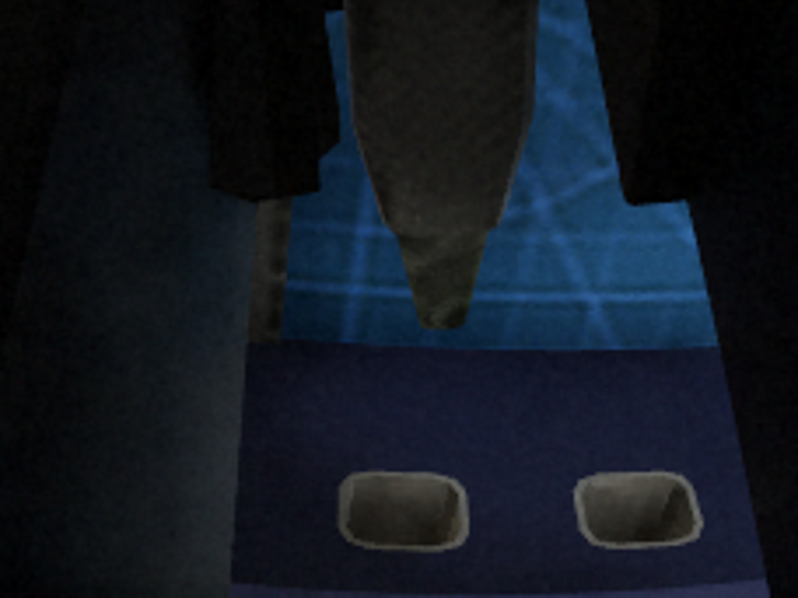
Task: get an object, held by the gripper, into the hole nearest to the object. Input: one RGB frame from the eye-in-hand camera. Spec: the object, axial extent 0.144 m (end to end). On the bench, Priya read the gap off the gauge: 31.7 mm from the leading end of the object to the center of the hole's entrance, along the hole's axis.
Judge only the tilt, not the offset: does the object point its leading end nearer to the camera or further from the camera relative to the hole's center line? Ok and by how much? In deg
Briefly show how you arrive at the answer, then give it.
If it were straight, the object would be seen about 47° from end-on
It's seen about 38° from end-on
Its rear end leans 47 - 38 = 9° nearer to the camera, so its leading end points further from the camera
=> 9° further

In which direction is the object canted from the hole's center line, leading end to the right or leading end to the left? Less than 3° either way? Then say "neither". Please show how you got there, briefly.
Leading end at (442, 327)
30 mm back along its center line: (440, 89)
If it were straight, that would be at (488, 61)
The difference has a component of 42.5 px to the left
At about 12.71 px/mm, that's 42.5 / 12.71 = 3.3 mm
Its rear end leans asin(3.3 / 30) = 6° that way, so its leading end points to the right
=> Right

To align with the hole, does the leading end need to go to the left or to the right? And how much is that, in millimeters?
0.3 mm left
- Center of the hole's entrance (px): (403, 510)
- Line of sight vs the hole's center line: 38°
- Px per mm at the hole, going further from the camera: 6.8
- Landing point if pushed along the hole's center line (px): (403, 523)
